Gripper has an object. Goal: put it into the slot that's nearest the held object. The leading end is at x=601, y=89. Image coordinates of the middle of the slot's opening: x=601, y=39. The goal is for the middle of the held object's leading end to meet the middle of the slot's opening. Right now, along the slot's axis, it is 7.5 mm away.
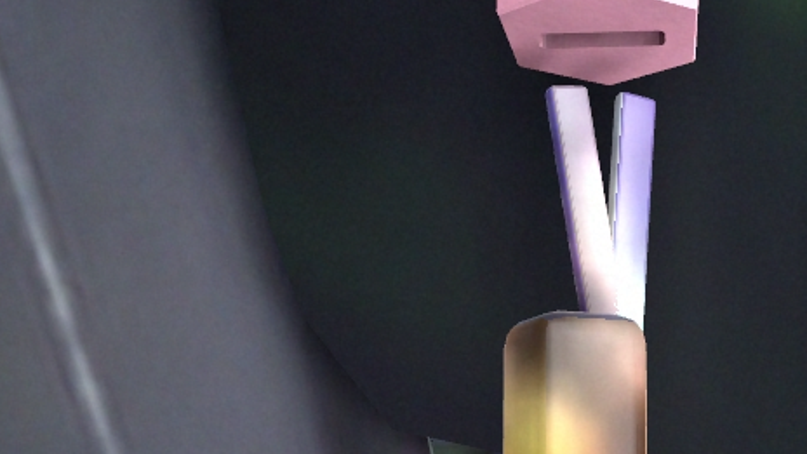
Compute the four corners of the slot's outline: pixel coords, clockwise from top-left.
x=535, y=34, x=665, y=30, x=665, y=45, x=540, y=48
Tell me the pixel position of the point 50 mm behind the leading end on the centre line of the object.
x=601, y=433
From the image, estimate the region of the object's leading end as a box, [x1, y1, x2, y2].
[544, 74, 657, 103]
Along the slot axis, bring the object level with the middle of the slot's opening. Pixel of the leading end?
x=602, y=41
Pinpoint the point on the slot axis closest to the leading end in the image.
x=601, y=88
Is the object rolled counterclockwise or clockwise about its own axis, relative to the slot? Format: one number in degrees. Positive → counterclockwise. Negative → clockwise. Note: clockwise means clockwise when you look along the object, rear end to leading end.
-30.4
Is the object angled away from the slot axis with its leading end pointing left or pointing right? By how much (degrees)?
Left, 0.4°
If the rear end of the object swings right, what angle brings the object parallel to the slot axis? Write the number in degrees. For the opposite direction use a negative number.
-0.4
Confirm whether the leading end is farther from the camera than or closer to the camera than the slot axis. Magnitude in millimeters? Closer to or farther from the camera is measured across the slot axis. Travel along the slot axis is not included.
Farther, 0.4 mm
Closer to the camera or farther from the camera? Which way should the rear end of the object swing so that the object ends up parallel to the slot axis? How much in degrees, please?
Closer, 0.7°
